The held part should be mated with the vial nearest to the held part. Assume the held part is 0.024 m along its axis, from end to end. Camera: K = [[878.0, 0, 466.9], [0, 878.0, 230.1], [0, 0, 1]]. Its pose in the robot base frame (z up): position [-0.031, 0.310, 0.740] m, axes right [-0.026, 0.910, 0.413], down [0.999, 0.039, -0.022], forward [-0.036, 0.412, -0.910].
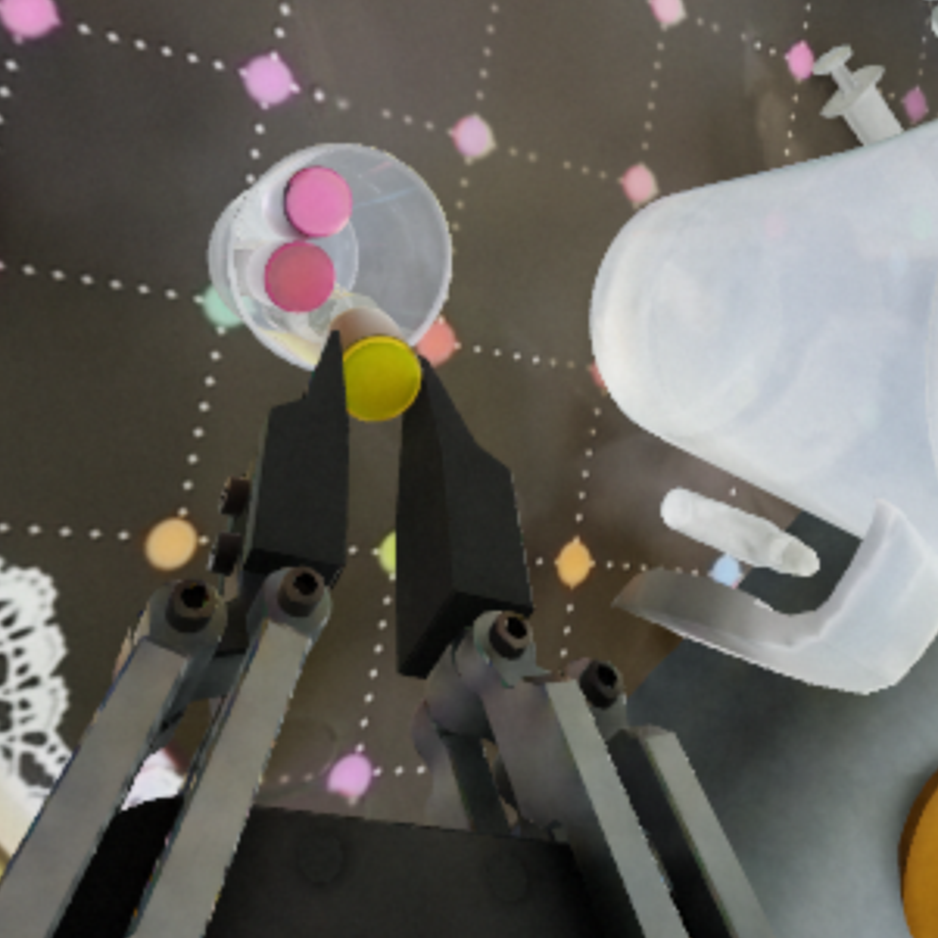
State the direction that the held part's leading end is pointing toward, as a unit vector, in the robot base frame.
[-0.17, 0.16, -0.97]
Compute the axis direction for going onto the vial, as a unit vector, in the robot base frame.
[0.00, 0.00, -1.00]
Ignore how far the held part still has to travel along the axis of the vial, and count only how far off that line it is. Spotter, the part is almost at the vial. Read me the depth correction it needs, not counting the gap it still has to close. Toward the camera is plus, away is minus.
-4.4 mm
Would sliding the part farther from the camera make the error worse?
No
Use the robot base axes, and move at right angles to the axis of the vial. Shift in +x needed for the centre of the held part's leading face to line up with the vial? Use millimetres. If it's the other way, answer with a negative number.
-3.7
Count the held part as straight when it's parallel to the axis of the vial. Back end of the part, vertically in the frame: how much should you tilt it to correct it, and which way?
12.0°, up
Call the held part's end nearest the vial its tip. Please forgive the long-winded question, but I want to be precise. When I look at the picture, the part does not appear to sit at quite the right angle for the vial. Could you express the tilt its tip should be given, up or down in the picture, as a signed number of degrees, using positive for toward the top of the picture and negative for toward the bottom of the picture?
-12.0°
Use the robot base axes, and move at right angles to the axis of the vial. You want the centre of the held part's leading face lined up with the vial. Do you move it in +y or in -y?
+y
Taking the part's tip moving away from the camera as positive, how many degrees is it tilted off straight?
6.6°
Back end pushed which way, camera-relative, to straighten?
Away from the camera.
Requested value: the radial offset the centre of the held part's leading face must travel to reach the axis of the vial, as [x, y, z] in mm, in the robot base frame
[-3.7, 5.6, 0.0]
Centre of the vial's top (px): [356, 320]
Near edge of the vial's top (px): [331, 313]
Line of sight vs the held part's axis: 17.4°
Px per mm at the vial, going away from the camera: 4.1
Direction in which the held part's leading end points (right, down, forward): [-0.25, -0.14, 0.96]
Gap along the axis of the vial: 22.1 mm
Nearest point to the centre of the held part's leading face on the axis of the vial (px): [387, 327]
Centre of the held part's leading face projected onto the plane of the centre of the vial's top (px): [332, 336]
